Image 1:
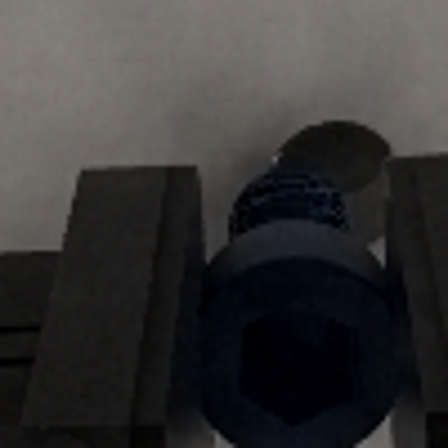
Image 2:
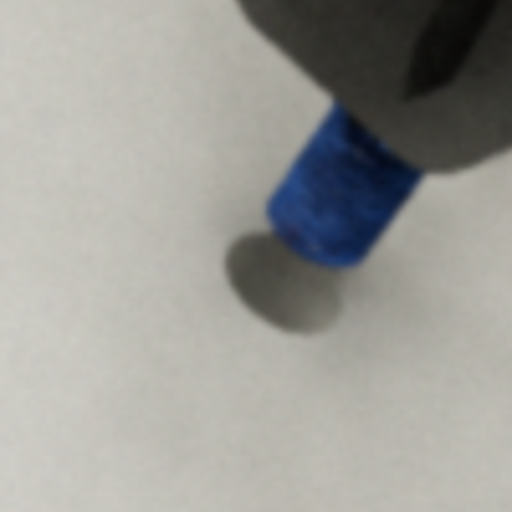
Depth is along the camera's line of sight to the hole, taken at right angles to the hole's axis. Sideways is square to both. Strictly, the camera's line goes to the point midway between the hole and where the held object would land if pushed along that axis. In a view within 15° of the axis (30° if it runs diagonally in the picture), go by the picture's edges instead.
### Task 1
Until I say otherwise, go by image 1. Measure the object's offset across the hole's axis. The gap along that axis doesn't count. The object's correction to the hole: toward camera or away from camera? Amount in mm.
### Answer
Toward camera, 2 mm.
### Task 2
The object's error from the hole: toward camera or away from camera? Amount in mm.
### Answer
Away from camera, 2 mm.
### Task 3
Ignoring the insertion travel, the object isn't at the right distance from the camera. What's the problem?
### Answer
It's too far from the camera.
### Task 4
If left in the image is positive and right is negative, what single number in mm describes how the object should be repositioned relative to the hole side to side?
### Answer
-3 mm
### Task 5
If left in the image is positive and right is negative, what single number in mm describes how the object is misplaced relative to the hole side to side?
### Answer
+3 mm
